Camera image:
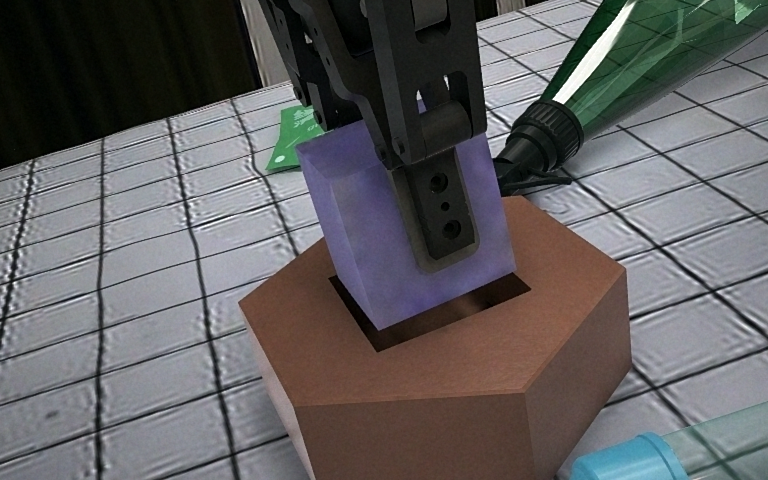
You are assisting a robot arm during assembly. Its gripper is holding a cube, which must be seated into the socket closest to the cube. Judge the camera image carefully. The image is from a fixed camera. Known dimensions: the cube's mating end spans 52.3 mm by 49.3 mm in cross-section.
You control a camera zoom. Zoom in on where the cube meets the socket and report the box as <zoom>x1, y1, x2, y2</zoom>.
<zoom>240, 110, 610, 480</zoom>
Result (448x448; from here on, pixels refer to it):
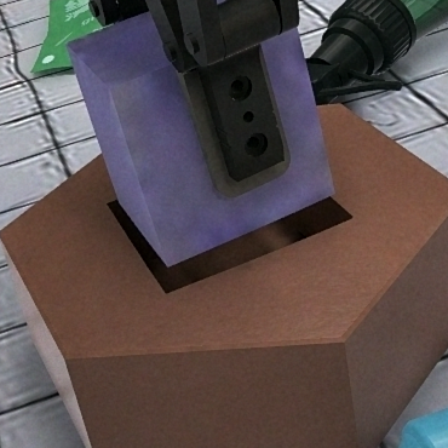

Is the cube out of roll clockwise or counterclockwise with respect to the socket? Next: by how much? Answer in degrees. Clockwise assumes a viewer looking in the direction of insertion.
0°

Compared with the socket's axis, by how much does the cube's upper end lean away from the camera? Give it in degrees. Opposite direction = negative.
5

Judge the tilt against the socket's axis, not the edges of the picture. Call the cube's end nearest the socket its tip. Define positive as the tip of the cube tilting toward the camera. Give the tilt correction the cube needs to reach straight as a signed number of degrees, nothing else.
-5

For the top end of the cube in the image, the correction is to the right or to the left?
right

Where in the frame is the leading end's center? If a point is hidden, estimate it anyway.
(219, 199)

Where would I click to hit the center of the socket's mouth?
(221, 211)

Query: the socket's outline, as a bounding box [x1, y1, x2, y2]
[100, 142, 355, 295]

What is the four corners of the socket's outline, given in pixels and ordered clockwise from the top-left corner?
(100, 205), (266, 142), (355, 217), (167, 295)

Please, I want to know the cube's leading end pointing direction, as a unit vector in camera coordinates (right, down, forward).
[0.26, 0.87, 0.41]

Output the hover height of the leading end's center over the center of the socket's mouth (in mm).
4.2

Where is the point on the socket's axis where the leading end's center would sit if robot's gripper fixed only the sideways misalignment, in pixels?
(219, 199)

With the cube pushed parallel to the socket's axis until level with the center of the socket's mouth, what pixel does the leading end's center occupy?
(221, 211)
